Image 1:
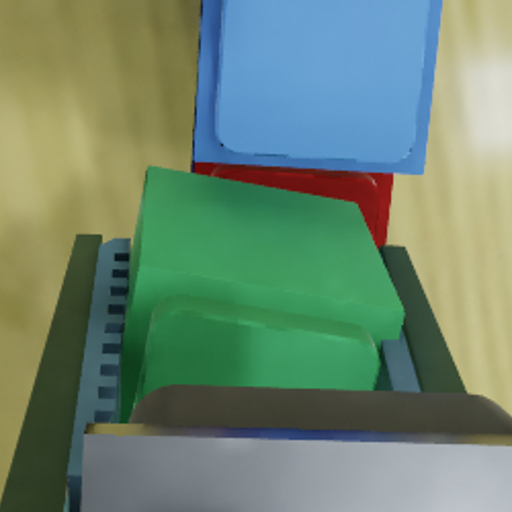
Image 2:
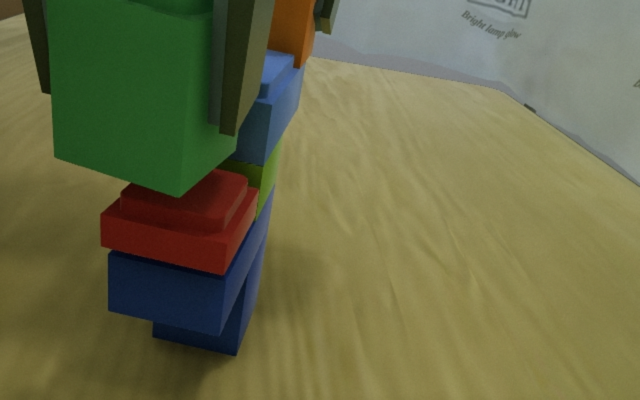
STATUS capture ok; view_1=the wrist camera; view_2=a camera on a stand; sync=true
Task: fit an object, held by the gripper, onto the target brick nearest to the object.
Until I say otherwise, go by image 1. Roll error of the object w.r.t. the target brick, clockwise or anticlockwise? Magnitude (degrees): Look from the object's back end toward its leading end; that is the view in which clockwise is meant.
7° clockwise
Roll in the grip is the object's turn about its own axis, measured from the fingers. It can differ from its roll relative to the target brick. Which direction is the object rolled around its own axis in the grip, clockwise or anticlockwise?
Clockwise
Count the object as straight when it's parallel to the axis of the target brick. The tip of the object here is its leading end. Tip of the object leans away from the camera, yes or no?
No
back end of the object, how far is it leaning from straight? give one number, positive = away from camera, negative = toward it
+2°
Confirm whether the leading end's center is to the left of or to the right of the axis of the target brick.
Left
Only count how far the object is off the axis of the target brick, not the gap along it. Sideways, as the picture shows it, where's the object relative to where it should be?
Too far left
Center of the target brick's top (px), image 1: (289, 255)
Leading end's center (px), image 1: (232, 282)
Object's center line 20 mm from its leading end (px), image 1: (238, 341)
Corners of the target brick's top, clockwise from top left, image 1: (210, 167), (383, 179), (365, 341), (198, 330)
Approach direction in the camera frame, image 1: [-0.01, -0.23, 0.97]
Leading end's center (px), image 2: (153, 154)
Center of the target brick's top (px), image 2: (188, 184)
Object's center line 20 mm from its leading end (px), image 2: (157, 77)
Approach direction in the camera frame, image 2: [-0.18, 0.87, 0.45]
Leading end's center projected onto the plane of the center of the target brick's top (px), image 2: (152, 179)
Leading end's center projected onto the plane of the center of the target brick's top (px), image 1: (230, 264)
